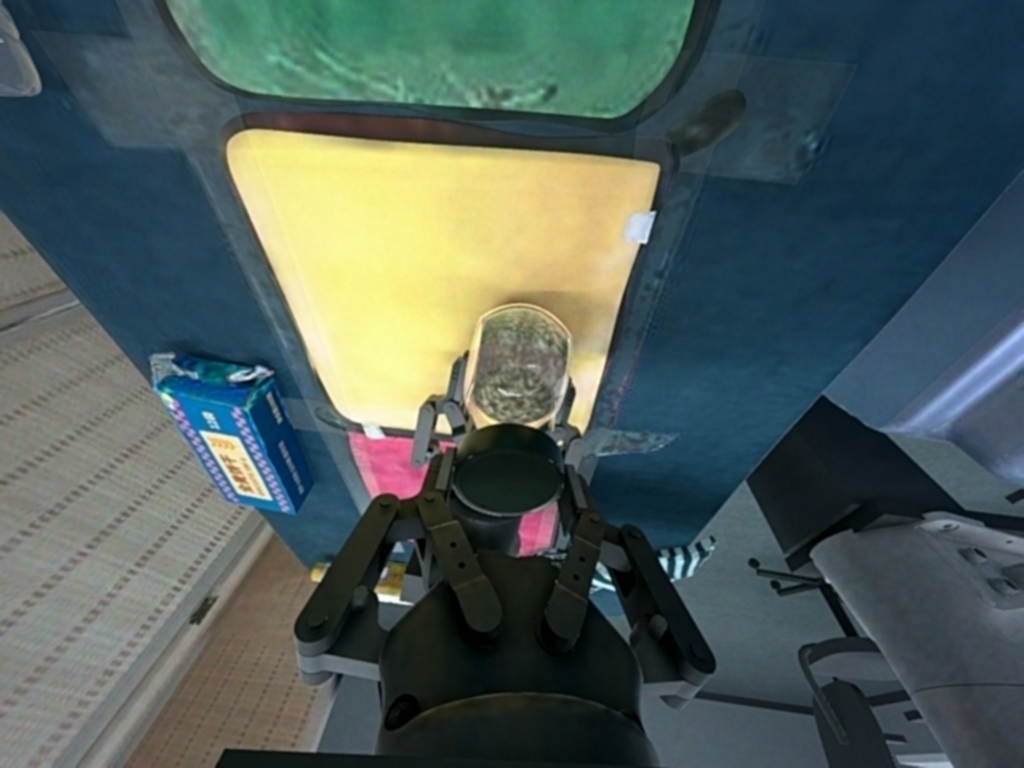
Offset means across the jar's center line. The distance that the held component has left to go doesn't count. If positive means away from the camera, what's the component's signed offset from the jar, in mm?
+9 mm

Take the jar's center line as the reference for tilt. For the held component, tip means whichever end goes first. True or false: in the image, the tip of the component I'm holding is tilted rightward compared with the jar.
False

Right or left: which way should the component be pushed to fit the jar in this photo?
It should be pushed to the left.

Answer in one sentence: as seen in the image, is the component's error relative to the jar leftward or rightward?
Its error is rightward.

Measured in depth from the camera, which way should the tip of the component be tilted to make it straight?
Toward the camera

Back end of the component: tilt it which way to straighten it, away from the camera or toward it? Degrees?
Away from the camera, 3°
